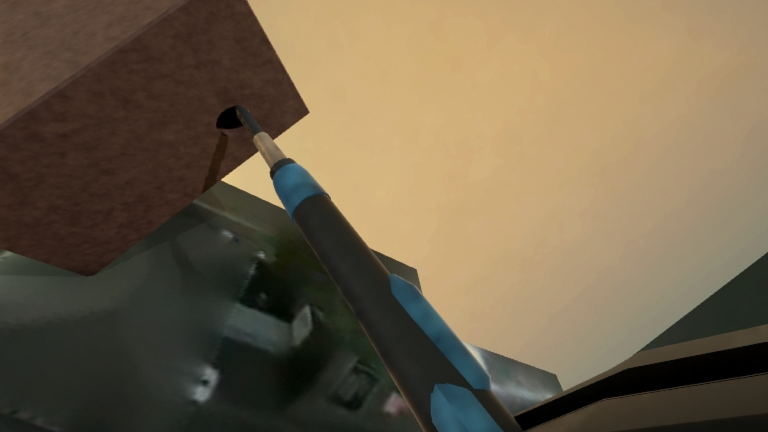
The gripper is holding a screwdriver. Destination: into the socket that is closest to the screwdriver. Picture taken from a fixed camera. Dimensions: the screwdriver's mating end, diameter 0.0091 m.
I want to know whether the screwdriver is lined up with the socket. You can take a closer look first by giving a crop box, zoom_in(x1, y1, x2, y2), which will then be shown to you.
zoom_in(180, 30, 340, 190)
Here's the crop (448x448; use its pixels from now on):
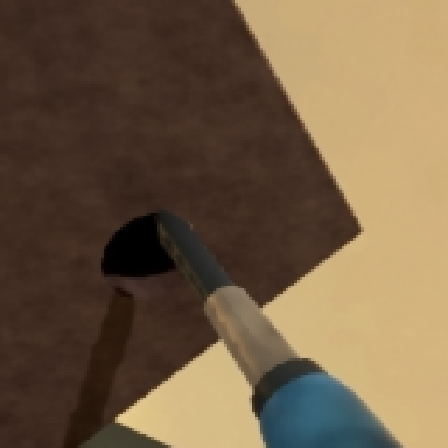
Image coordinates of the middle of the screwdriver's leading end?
(162, 215)
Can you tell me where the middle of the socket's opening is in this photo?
(151, 257)
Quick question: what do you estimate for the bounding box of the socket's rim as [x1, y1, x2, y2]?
[100, 212, 199, 299]
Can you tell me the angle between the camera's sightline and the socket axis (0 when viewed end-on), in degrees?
43.0°
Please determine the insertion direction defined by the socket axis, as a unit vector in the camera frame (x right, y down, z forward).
[-0.61, -0.67, 0.43]
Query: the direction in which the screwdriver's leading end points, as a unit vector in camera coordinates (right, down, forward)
[-0.57, -0.69, 0.45]
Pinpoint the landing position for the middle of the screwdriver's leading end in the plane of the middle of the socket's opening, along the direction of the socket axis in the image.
(155, 207)
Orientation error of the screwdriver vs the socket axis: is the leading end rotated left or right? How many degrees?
right, 2.5°
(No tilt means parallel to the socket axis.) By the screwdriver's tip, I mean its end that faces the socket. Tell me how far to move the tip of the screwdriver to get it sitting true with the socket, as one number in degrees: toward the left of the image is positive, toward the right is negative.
2.5°
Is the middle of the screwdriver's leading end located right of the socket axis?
yes
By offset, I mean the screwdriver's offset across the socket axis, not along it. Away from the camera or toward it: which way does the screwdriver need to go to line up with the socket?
away
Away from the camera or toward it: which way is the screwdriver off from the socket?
toward
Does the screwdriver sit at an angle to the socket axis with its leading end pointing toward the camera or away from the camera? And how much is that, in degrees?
away, 1.2°
